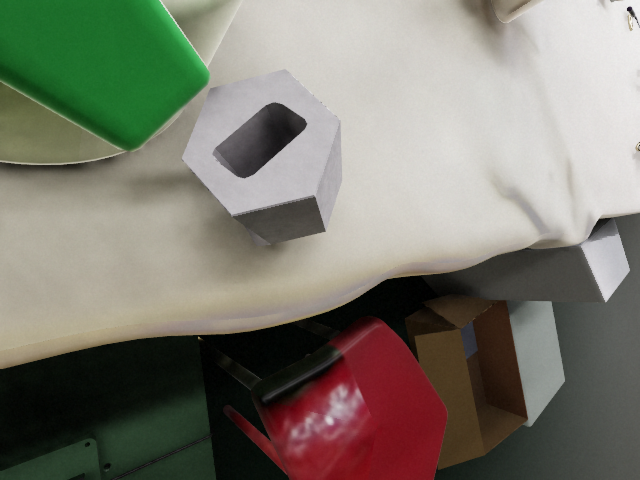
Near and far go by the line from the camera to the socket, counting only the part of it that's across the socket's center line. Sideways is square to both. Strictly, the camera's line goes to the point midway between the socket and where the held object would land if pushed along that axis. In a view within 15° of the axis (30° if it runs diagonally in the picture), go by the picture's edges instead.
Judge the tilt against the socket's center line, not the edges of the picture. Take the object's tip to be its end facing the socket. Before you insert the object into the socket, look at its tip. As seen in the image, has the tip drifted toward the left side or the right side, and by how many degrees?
The right side, 4 degrees

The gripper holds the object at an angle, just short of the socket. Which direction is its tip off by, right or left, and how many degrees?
Right, 4 degrees

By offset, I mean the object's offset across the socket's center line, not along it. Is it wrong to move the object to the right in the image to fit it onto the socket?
No

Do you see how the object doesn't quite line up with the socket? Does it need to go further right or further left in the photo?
It needs to go further right.

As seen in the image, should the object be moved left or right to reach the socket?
Right
